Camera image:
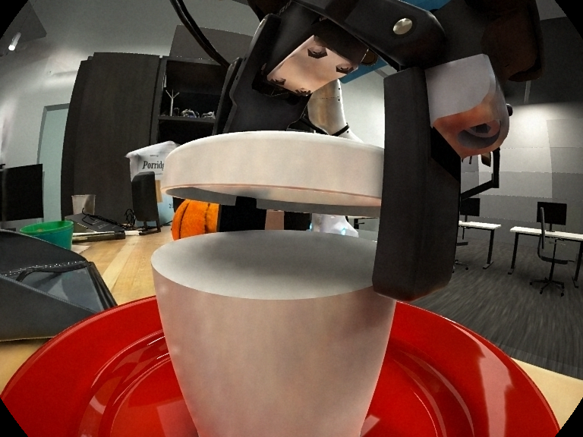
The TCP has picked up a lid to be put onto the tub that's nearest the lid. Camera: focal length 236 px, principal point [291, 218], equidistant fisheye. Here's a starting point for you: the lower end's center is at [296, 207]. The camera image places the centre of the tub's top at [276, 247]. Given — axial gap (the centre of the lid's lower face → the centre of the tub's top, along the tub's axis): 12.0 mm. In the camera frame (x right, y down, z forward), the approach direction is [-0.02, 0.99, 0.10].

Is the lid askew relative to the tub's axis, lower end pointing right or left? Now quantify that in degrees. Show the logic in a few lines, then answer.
Lower end at [296, 207]
10 mm back along its center line: [298, 175]
If it were straight, that would be at [296, 174]
The difference has a component of 2.4 px right
At about 3.26 px/mm, that's 2.4 / 3.26 = 0.7 mm
Its rear end leans asin(0.7 / 10) = 4° that way, so its lower end points left
Final answer: 4° left
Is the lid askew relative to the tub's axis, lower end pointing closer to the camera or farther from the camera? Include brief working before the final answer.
If it were straight, the lid would be seen about 87° from end-on
It's seen about 94° from end-on
Its rear end leans 94 - 87 = 7° farther from the camera, so its lower end points closer to the camera
Final answer: Closer
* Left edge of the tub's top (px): [165, 243]
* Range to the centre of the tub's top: 7.2 cm
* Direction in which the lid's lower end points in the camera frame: [-0.09, 1.00, -0.02]
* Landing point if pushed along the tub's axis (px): [295, 245]
